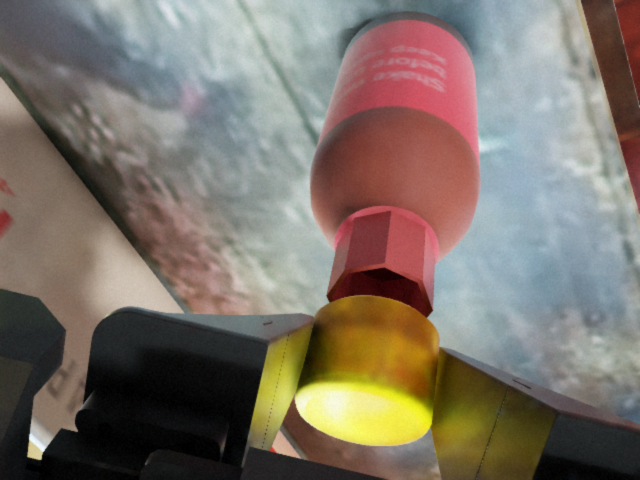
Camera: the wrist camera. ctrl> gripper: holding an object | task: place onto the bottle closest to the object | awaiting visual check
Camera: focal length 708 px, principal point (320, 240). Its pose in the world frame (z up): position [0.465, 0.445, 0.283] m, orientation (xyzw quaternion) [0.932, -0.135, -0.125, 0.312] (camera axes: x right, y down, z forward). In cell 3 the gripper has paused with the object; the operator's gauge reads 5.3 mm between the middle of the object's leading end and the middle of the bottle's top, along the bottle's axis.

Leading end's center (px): (376, 328)
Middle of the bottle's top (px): (379, 303)
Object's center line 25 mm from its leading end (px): (362, 413)
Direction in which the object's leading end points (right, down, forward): [0.19, -0.76, 0.62]
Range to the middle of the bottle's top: 19.2 cm
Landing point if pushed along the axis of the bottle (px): (378, 314)
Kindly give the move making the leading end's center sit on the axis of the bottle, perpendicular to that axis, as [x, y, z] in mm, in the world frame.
[1.5, 3.9, 0.0]
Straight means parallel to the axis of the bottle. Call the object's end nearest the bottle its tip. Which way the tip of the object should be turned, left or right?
It should be turned to the left.
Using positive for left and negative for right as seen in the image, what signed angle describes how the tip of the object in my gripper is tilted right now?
-2°
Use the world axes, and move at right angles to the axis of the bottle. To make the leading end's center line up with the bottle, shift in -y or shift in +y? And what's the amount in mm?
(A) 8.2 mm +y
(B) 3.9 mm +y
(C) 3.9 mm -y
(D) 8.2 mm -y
B
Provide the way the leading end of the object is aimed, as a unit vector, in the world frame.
[0.11, 0.18, -0.98]
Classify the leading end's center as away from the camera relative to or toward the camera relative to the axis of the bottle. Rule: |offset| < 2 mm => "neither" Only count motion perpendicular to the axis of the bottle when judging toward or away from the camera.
Away
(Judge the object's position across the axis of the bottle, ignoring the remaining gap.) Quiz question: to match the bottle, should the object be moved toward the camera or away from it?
Toward it
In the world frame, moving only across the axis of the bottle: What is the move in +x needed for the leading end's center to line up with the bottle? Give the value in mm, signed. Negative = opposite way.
1.5
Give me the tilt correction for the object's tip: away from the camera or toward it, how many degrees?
Away from the camera, 12°
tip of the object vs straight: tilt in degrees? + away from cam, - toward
-12°
